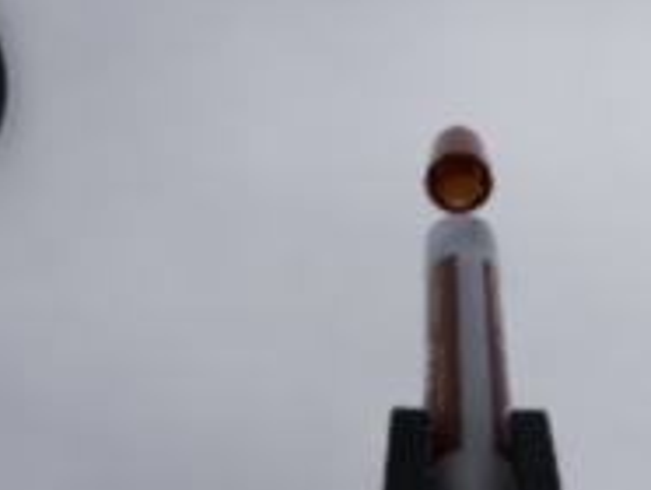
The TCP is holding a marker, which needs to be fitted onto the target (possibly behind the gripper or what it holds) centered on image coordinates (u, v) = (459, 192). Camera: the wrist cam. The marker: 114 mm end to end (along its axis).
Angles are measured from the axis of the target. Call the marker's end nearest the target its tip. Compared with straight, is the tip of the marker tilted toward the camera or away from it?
The tip is tilted 4° toward the camera.
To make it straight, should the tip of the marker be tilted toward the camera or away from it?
The tip should be tilted 4° away from the camera.
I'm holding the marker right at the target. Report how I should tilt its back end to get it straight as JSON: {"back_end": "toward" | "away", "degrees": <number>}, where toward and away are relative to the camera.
{"back_end": "toward", "degrees": 4}
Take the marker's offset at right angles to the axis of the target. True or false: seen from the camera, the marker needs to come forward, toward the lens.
True
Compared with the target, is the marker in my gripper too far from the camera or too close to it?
It's too far from the camera.
